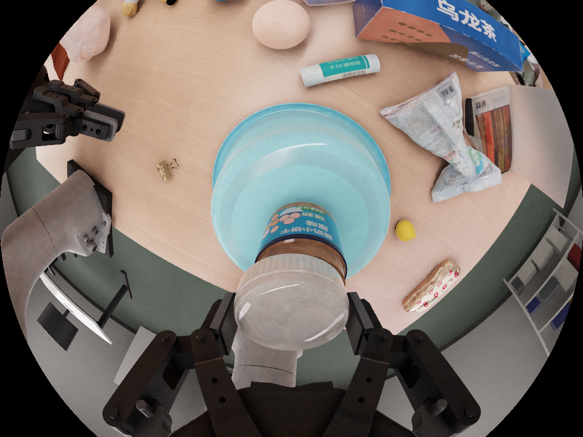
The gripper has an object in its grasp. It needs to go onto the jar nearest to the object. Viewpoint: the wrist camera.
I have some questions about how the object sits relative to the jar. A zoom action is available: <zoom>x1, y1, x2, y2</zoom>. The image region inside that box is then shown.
<zoom>200, 180, 370, 350</zoom>
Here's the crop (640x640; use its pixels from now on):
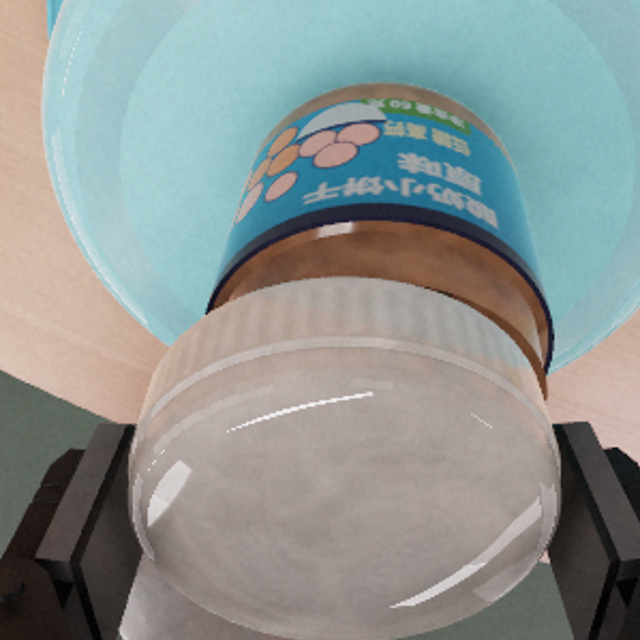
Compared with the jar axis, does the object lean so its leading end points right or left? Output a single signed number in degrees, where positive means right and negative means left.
-3
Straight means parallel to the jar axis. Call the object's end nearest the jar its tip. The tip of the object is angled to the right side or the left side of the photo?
It is angled to the left side.
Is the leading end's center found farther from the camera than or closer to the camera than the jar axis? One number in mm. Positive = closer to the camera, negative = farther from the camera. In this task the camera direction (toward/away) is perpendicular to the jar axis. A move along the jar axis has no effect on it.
-0.8
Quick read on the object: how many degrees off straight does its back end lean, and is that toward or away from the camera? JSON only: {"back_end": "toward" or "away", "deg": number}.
{"back_end": "toward", "deg": 7}
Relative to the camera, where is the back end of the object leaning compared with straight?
Toward the camera
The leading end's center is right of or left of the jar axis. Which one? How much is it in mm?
Left, 5.3 mm
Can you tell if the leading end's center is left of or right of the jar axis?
Left
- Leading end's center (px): [344, 439]
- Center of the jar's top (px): [375, 410]
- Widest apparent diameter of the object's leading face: 395 px
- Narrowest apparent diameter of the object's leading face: 278 px
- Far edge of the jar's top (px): [368, 502]
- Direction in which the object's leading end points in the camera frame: [0.00, -0.40, 0.92]
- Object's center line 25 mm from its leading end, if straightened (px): [335, 562]
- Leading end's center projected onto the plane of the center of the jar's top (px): [346, 411]
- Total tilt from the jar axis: 8°
